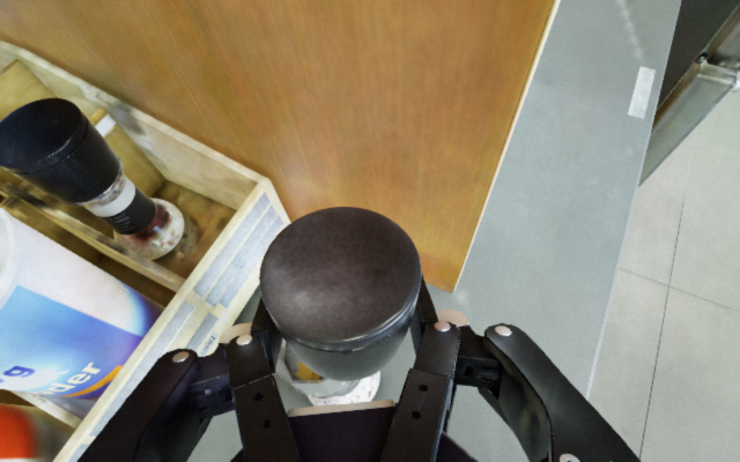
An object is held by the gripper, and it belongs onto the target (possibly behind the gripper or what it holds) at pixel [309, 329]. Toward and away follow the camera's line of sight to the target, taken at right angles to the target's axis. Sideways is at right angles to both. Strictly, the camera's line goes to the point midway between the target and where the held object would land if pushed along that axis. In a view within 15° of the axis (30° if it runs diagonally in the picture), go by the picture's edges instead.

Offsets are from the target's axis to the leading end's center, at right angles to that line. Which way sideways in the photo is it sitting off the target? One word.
right
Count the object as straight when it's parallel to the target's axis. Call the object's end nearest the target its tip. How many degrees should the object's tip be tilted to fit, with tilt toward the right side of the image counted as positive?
8°
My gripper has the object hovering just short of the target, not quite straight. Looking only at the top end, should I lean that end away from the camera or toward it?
Toward the camera.
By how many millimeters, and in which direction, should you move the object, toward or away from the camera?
11 mm away from the camera
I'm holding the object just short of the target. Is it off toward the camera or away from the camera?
It's off toward the camera.
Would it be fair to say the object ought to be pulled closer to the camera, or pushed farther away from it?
pushed
